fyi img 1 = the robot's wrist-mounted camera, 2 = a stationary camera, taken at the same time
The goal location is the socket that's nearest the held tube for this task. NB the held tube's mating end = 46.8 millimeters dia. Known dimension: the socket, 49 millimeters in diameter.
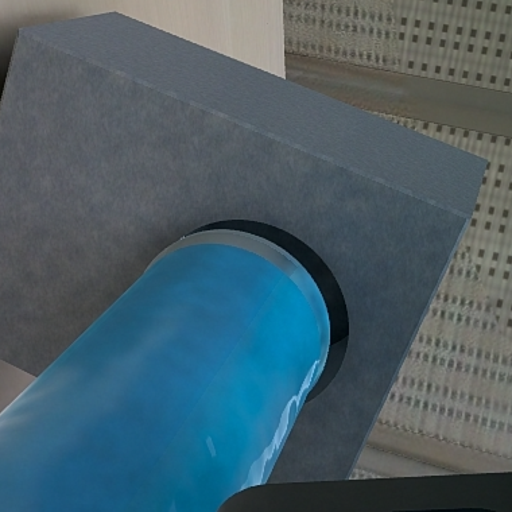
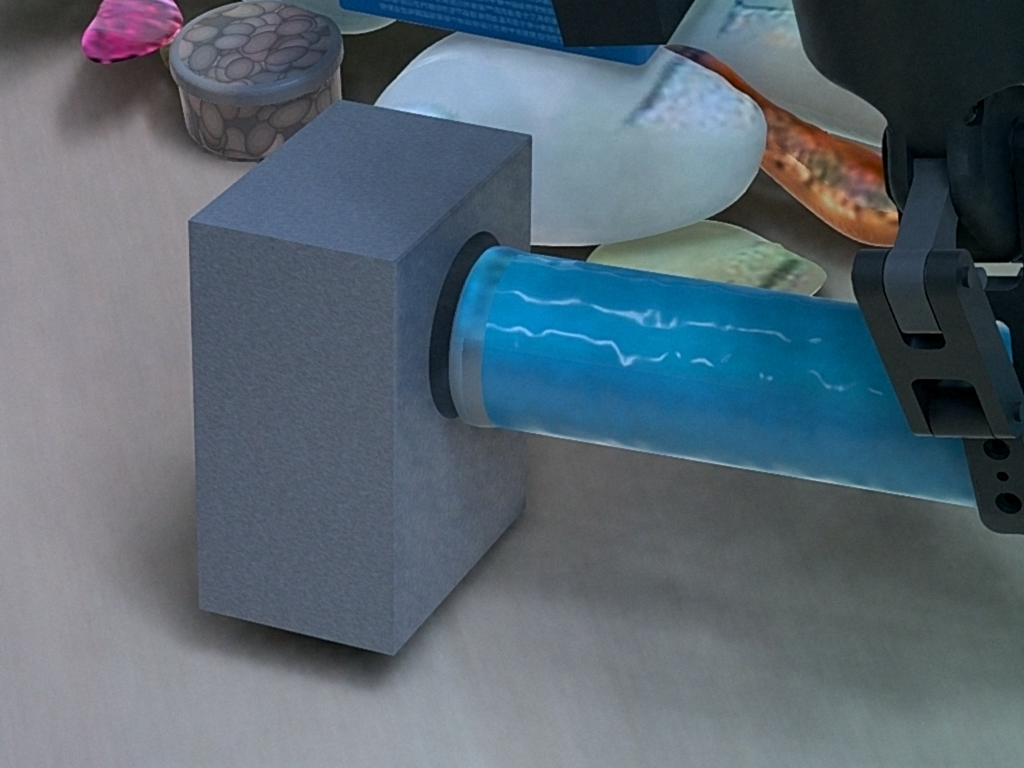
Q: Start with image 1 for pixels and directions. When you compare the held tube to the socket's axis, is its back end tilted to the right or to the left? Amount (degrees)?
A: right, 0.4°
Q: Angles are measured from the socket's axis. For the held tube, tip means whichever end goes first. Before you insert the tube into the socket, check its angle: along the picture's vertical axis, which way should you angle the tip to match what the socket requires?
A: Down
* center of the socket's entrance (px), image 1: [245, 319]
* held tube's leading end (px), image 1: [233, 321]
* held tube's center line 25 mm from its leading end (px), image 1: [199, 369]
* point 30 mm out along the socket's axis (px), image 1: [204, 371]
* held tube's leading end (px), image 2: [478, 334]
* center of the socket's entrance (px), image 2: [468, 325]
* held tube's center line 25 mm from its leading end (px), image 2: [570, 349]
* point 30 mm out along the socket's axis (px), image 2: [576, 347]
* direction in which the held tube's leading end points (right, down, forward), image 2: [-0.94, -0.15, 0.32]
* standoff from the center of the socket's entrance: 3 mm
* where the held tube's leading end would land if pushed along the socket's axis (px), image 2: [468, 332]
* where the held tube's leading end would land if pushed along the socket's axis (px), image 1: [237, 316]
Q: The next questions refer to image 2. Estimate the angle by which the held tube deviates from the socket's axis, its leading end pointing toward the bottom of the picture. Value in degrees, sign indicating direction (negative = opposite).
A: 2.5
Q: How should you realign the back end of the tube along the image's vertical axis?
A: Tilt it down
